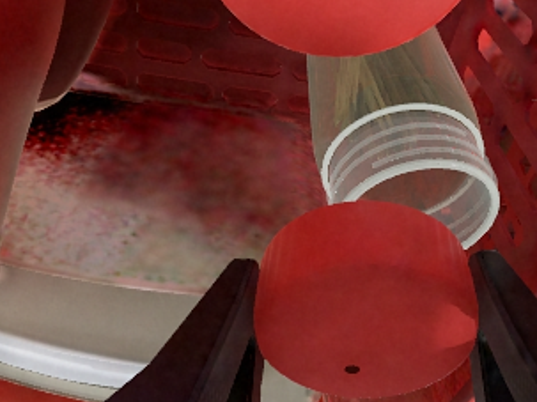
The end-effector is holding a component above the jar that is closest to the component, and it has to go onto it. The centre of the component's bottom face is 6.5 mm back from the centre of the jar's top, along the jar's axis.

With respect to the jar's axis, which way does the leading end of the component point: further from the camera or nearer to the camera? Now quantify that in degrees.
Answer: Further, 13.5°
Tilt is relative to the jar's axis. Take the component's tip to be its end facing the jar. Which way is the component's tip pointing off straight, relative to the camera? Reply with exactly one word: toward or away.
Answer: away
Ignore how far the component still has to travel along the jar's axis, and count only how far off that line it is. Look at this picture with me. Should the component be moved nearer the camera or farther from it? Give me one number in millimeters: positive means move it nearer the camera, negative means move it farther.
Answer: +8 mm
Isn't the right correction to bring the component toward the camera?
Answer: Yes
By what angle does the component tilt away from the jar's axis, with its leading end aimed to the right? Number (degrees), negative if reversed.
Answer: 4.3
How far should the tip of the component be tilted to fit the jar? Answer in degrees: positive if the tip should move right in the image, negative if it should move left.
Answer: -4.3°
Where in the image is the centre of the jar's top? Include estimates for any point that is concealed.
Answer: x=419, y=222
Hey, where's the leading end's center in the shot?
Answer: x=364, y=281
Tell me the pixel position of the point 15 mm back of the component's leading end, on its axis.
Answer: x=366, y=336
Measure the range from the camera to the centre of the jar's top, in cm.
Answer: 10.8 cm
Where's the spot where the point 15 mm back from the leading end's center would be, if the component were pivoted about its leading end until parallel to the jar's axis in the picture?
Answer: x=375, y=345
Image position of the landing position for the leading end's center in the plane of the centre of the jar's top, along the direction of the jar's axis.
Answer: x=360, y=256
